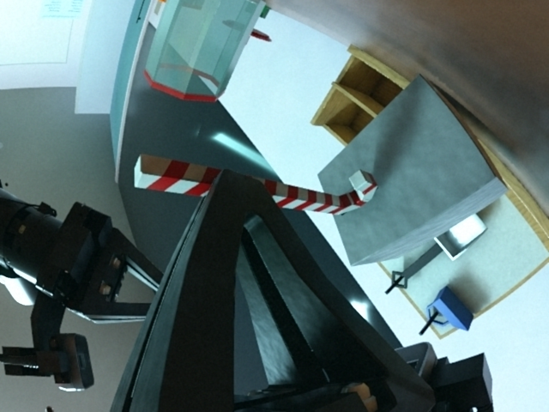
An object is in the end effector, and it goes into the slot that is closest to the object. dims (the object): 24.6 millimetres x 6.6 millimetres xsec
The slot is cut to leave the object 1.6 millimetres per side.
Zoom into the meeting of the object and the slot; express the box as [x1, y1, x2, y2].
[140, 20, 440, 320]
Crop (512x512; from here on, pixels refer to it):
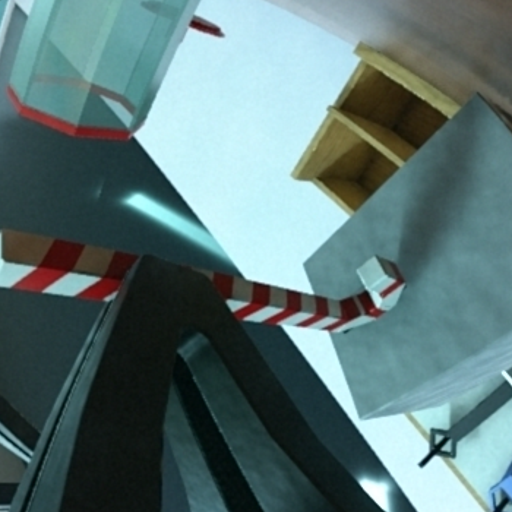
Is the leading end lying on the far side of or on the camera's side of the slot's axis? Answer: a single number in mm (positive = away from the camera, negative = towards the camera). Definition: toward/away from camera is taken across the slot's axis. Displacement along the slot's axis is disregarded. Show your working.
Leading end at (380, 302), slot at (368, 298)
Gap along the axis ≈ 5.7 mm
Pushed straight in, it lands at (392, 304)
Its miss has a component of 24.5 px towards the camera
Scale that way ≈ 2.63 px/mm
Offset = 24.5 / 2.63 = 9.3 mm
Final answer: -9.3
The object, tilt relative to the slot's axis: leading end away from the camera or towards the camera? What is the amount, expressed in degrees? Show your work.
If it were straight, the object would be seen about 38° from end-on
It's seen about 29° from end-on
Its tail end leans 38 - 29 = 9° towards the camera, so its leading end points away from the camera
Final answer: Away, 9 deg
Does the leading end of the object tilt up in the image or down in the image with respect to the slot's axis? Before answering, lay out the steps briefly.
Leading end at (380, 302)
50 mm back along its center line: (257, 271)
If it were straight, that would be at (231, 285)
The difference has a component of 16.6 px up in the image
At about 4.95 px/mm, that's 16.6 / 4.95 = 3.4 mm
Its tail end leans asin(3.4 / 50) = 4° that way, so its leading end points down in the image
Final answer: Down
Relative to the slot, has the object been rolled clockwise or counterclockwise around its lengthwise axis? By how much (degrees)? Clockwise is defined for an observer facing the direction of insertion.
Counterclockwise, 3 deg
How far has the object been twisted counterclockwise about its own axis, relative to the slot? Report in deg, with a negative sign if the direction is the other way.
3
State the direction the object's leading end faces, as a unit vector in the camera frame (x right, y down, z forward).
[0.73, 0.10, 0.67]
